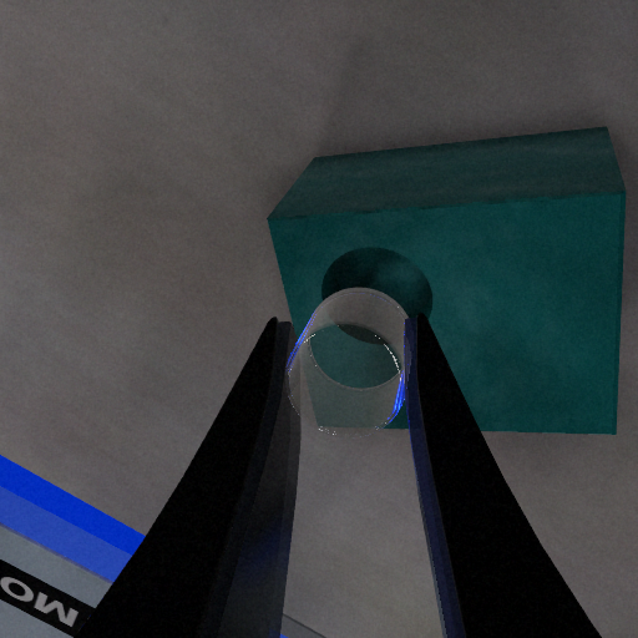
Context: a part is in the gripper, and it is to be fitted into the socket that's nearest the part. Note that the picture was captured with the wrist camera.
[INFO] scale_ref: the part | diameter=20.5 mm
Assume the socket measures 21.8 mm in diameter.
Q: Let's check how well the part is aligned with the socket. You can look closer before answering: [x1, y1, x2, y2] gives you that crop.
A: [210, 180, 530, 500]
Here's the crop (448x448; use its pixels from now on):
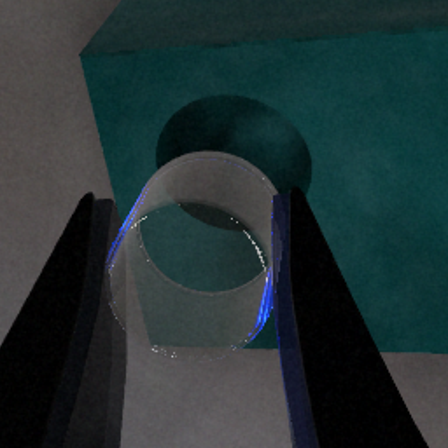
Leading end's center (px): [209, 224]
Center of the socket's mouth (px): [232, 165]
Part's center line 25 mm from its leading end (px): [188, 283]
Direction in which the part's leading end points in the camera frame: [0.15, -0.23, 0.96]
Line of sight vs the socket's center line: 32.4°
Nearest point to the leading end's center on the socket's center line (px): [223, 190]
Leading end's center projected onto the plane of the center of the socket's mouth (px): [219, 199]
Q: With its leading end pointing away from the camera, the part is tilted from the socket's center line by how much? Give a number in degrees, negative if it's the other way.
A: +20.0
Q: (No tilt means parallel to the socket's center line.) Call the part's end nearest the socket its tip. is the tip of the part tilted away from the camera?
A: yes
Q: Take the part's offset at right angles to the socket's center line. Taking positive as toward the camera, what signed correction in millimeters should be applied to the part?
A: +6.1 mm
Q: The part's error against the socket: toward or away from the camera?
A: Away
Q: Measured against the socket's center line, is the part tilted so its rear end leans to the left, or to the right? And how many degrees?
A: Right, 0.3°
